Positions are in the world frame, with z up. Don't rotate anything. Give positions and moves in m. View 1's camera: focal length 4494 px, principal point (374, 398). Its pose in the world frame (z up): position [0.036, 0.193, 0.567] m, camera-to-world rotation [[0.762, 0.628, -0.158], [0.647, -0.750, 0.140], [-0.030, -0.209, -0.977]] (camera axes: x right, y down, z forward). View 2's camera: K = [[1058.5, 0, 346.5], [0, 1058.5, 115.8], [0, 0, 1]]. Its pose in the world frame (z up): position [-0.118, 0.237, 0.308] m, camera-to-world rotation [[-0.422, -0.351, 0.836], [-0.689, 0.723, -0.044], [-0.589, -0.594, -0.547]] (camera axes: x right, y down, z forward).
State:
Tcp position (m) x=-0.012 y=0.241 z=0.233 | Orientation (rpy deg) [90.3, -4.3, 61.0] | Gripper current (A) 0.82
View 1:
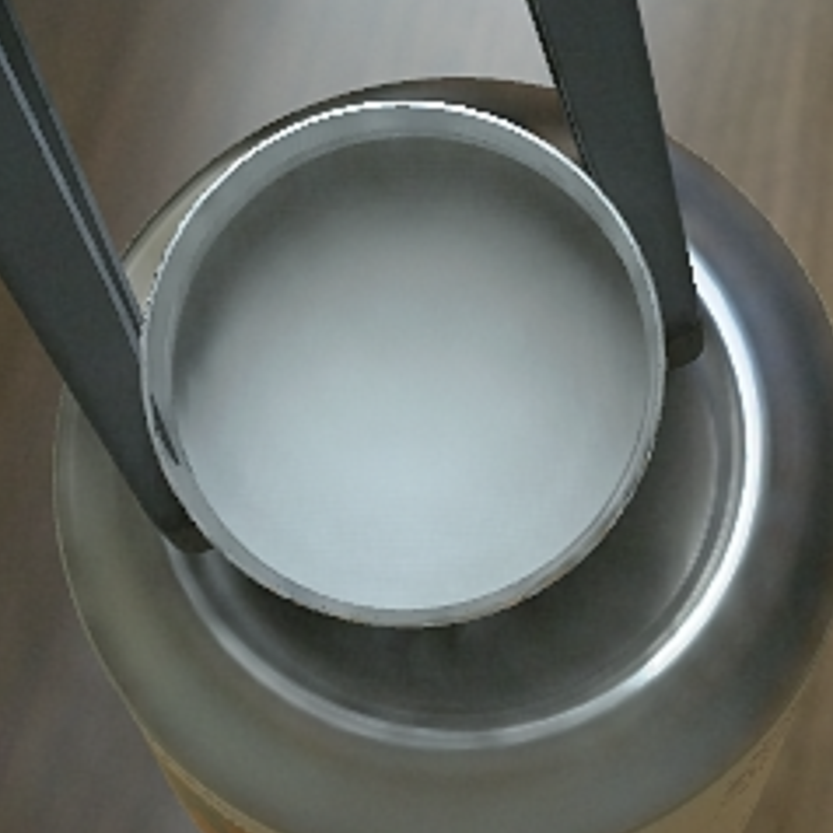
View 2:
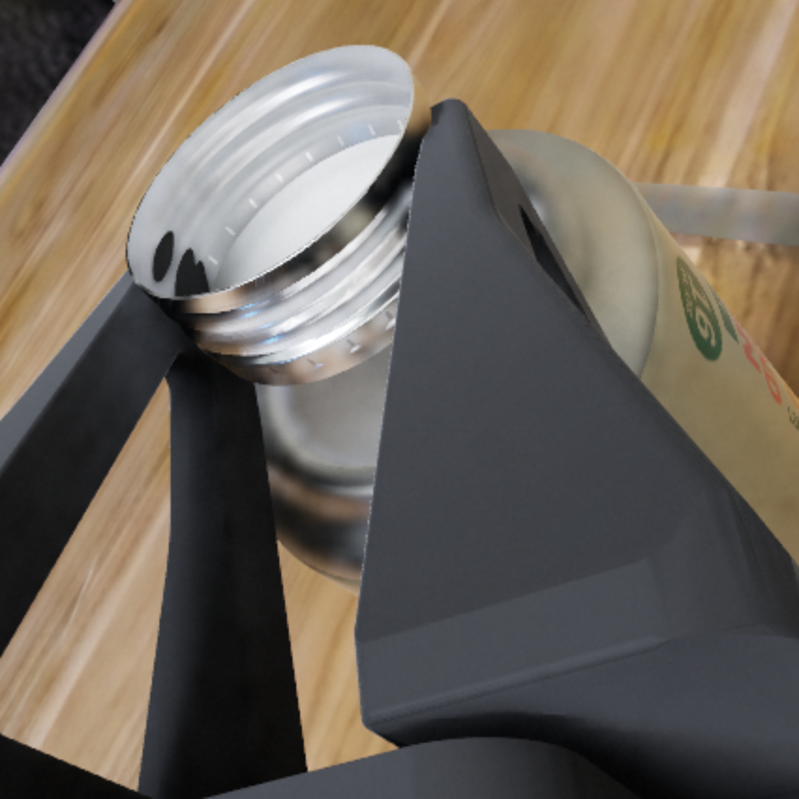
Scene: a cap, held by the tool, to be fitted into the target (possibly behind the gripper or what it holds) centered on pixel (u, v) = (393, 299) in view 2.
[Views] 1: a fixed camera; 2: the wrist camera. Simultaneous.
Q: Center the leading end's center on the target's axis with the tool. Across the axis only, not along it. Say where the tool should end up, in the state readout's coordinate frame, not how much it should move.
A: x=-0.008 y=0.241 z=0.233
